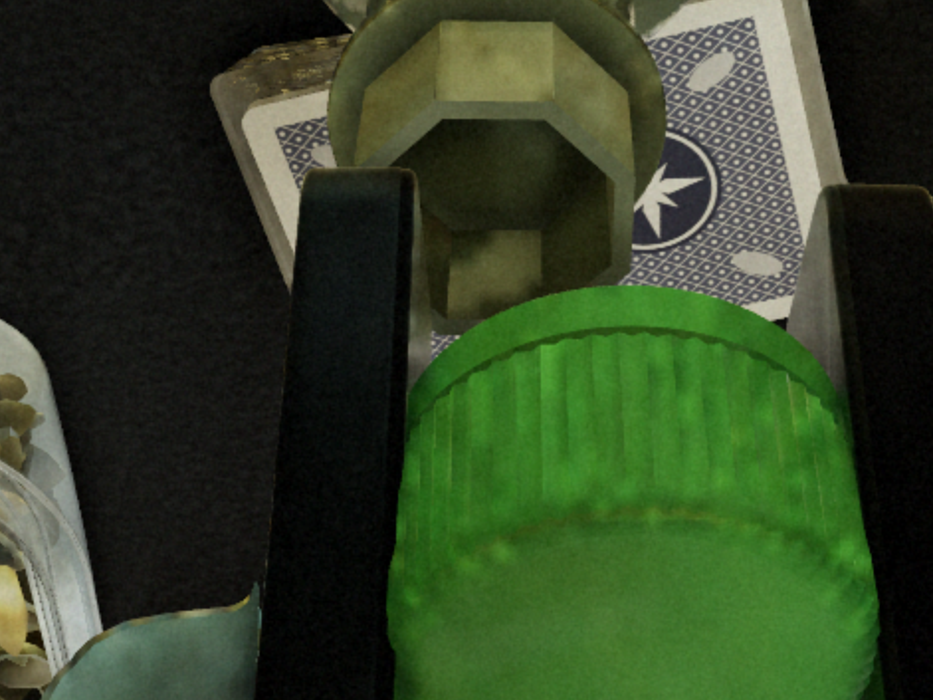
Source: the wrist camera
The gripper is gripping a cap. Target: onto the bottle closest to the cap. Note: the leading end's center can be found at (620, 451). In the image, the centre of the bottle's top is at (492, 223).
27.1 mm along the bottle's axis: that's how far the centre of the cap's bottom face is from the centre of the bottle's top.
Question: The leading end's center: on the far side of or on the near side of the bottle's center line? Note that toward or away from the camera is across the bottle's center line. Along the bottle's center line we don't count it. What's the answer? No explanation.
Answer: Near side

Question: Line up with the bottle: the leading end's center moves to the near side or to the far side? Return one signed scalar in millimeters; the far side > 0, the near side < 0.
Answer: 1.7

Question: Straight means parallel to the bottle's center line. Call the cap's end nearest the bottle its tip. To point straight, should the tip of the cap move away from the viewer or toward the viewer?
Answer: away

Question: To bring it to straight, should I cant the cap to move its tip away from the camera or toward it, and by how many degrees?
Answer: Tip away from the camera, 6.6°

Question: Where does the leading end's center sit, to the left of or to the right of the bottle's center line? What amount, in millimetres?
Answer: Right, 8.0 mm
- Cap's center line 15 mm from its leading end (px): (632, 663)
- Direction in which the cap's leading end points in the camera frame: [-0.02, -0.64, 0.76]
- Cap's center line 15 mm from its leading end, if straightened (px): (632, 640)
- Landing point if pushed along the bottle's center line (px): (605, 202)
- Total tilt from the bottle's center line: 6.6 degrees
